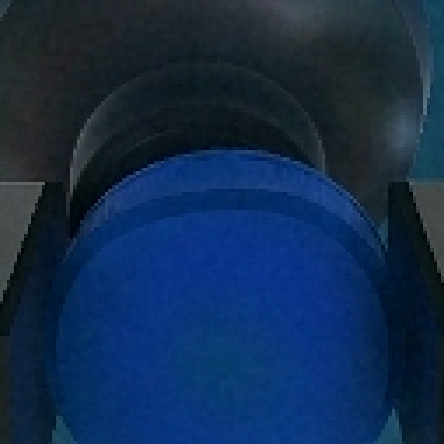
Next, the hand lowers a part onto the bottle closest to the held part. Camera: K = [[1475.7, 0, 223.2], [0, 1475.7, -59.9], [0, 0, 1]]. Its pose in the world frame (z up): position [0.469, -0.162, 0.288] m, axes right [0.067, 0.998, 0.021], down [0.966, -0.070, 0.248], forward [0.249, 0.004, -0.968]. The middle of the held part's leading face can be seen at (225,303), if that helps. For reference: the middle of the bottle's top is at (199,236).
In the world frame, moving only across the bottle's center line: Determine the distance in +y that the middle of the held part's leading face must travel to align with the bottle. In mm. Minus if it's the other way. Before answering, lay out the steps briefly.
Move right ≈ -2.5 mm, along [0.04, 1.00, 0.00]
Move away from the camera ≈ -5.0 mm, along [1.00, -0.04, 0.00]
y: -2.5 × 1.0 + -5.0 × -0.04 = -2.3 mm
Answer: -2.3

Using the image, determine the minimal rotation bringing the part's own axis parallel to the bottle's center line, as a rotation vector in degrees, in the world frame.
[0, 10, 0]

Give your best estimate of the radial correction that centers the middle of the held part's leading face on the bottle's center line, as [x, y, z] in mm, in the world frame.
[-5.1, -2.3, 0.0]

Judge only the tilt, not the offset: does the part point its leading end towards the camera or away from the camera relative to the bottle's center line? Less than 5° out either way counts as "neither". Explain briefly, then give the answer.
If it were straight, the part would be seen about 28° from end-on
It's seen about 18° from end-on
Its rear end leans 28 - 18 = 10° towards the camera, so its leading end points away from the camera
Answer: Away

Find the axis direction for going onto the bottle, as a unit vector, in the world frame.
[0.00, 0.00, -1.00]

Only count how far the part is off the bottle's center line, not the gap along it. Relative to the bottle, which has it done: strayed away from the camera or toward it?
away

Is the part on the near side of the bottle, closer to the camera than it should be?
No

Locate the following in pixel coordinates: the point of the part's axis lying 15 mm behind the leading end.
(227,356)

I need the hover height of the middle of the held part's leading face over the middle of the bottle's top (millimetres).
5.2 mm

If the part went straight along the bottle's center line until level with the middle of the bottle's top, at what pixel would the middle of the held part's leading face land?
(224,279)
